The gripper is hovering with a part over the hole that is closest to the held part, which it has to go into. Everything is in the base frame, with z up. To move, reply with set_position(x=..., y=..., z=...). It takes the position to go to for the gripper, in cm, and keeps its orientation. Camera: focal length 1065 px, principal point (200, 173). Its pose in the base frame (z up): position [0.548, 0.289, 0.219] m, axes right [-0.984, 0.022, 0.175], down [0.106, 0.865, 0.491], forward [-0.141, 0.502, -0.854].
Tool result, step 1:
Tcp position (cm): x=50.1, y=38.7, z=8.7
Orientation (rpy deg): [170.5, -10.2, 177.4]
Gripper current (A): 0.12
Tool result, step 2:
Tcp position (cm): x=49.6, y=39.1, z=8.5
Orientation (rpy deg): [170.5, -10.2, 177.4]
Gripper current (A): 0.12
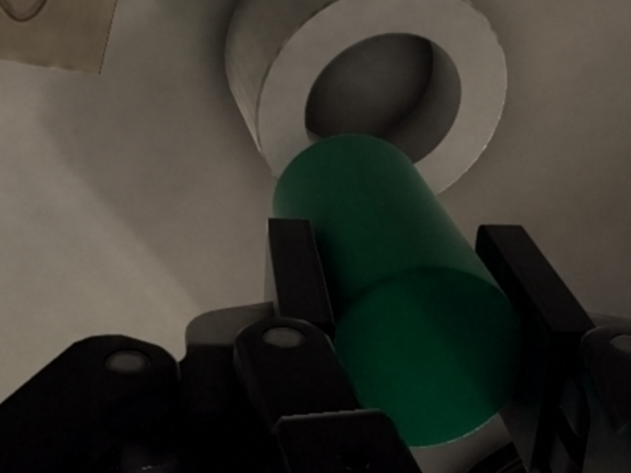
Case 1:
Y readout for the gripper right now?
39.1 cm
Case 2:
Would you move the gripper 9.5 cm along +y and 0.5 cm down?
set_position(x=49.6, y=48.6, z=8.0)
